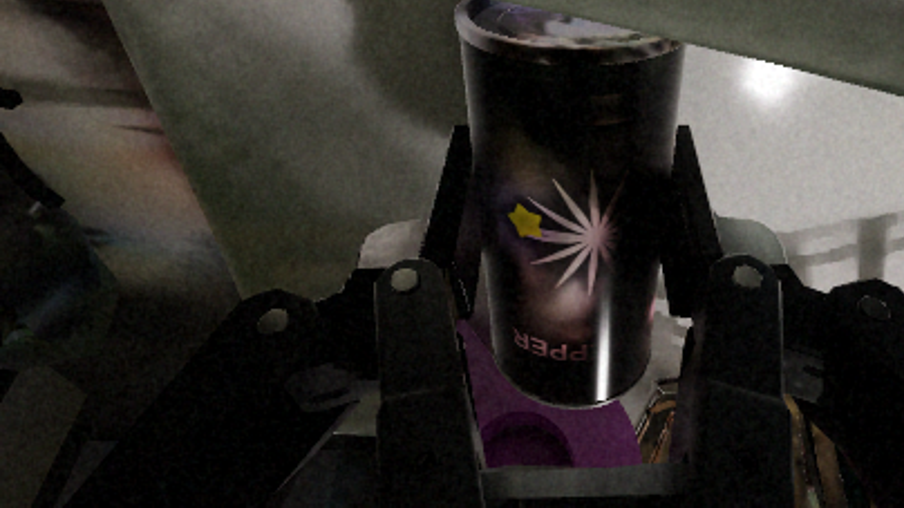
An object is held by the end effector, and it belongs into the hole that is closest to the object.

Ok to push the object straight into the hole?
Not yet. Tilt the object's tail end 18° toward the bottom of the picture, pivoting on its leading end. Move the object 0.0202 m to the left and 0.0138 m toward the bottom of the picture. Then push it straight in.
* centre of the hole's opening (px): (520, 469)
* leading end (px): (571, 337)
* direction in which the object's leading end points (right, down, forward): [0.00, 0.83, 0.56]
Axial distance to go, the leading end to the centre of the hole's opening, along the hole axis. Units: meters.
Can't tell exactly when looking along the axis: about 0.0860 to 0.1110 m. A look from the side would help.
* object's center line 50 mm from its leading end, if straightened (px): (569, 236)
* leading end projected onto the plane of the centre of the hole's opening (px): (572, 431)
